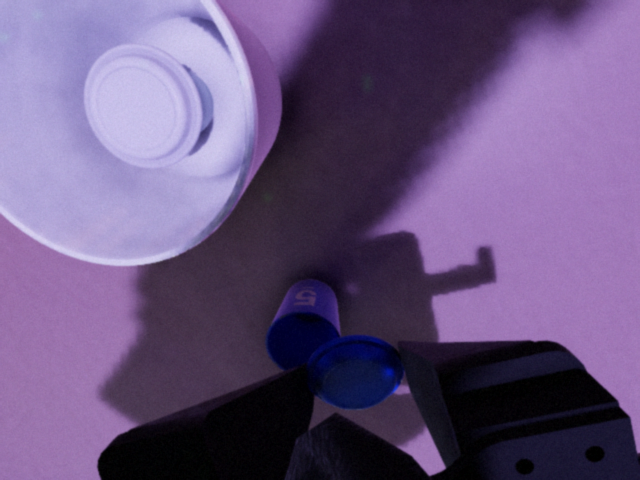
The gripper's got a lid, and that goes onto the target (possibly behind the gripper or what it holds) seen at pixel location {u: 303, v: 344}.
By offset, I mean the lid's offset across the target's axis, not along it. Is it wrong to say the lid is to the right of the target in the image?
No

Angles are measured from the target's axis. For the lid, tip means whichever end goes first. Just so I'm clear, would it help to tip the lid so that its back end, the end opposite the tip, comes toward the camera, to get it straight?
Yes

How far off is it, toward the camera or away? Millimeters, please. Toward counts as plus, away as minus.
-5 mm

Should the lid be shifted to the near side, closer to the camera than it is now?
Yes

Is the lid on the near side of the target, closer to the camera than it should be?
No

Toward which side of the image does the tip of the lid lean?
Left

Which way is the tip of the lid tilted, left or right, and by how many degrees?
Left, 6 degrees
